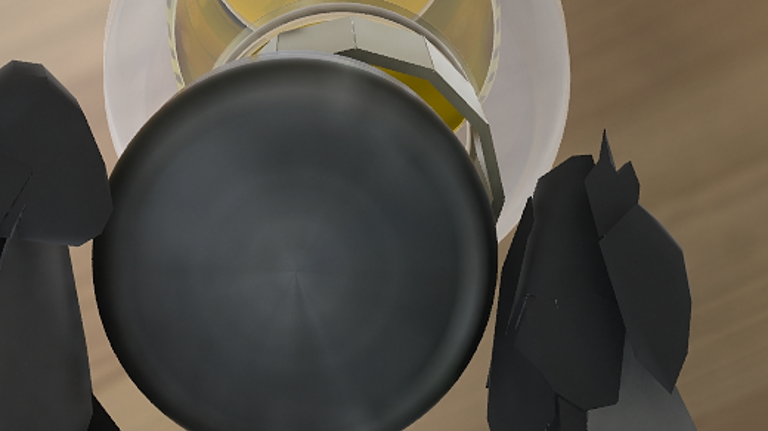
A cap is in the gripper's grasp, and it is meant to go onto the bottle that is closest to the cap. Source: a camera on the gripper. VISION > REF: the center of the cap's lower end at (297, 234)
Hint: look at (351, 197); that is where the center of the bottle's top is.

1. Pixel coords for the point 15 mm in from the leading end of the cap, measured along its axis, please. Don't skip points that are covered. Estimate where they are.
(296, 261)
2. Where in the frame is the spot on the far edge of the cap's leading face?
(303, 413)
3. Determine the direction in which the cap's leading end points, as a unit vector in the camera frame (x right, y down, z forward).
[-0.04, -0.12, 0.99]
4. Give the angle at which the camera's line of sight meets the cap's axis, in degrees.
10.3 deg
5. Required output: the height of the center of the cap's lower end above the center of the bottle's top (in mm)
6.0 mm
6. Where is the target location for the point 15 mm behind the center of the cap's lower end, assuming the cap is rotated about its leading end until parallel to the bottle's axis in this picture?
(295, 291)
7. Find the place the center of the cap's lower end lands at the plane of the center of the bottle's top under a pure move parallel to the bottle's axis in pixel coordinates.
(297, 215)
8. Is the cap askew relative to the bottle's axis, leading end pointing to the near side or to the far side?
far side
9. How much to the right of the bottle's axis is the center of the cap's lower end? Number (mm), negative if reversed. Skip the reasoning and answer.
-6.3
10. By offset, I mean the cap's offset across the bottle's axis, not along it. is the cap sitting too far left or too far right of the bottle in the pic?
too far left
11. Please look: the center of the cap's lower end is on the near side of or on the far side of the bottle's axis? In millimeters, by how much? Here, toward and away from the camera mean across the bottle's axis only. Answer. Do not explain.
far side, 2.0 mm
